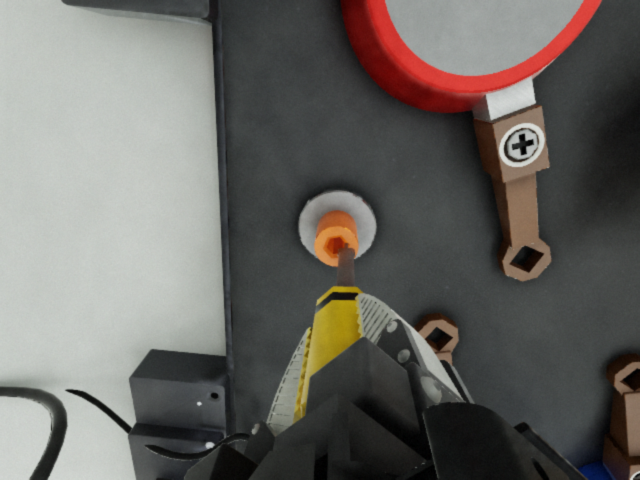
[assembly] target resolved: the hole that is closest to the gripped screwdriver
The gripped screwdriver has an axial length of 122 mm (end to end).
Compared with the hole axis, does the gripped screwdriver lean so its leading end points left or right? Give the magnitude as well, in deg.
1 degree right
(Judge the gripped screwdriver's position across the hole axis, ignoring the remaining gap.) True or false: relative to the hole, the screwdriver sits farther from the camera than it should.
False
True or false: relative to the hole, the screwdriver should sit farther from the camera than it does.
True
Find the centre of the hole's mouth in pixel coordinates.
[336, 247]
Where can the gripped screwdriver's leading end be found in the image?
[346, 249]
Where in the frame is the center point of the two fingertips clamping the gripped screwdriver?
[344, 323]
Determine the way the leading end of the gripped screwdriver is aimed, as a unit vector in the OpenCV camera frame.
[0.08, -0.39, 0.92]
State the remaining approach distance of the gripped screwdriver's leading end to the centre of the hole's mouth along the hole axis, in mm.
6.5 mm
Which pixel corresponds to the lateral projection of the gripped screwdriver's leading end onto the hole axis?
[336, 251]
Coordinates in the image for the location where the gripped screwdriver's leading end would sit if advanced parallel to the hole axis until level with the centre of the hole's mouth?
[346, 244]
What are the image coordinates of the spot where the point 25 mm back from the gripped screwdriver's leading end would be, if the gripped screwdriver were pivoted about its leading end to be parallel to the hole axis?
[346, 268]
